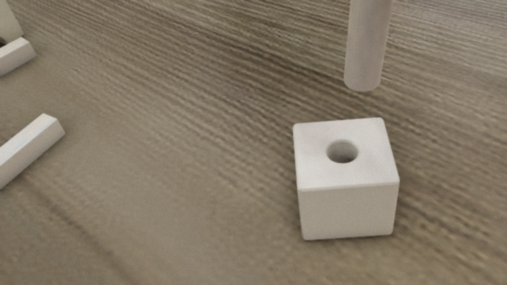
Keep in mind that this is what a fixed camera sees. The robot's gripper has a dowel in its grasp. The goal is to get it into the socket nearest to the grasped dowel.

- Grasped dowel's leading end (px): [361, 81]
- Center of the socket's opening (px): [342, 149]
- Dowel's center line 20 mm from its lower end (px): [370, 10]
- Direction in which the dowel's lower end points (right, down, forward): [0.07, 0.68, 0.73]
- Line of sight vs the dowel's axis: 50 degrees
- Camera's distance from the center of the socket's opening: 14.8 cm
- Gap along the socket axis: 33.2 mm
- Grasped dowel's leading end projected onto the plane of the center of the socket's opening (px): [357, 168]
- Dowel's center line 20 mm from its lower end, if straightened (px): [364, 9]
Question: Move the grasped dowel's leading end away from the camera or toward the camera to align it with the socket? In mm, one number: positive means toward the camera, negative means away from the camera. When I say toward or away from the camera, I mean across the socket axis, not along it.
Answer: -7.5
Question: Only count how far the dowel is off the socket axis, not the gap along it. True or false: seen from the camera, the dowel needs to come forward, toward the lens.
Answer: False
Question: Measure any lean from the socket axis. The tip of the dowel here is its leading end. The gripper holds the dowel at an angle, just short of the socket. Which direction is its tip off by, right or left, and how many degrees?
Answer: Left, 4 degrees
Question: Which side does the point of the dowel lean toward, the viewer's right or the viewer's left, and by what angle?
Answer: The viewer's left, 4°
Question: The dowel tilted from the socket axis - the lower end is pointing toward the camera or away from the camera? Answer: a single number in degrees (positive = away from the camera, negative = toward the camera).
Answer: 2
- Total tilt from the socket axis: 4 degrees
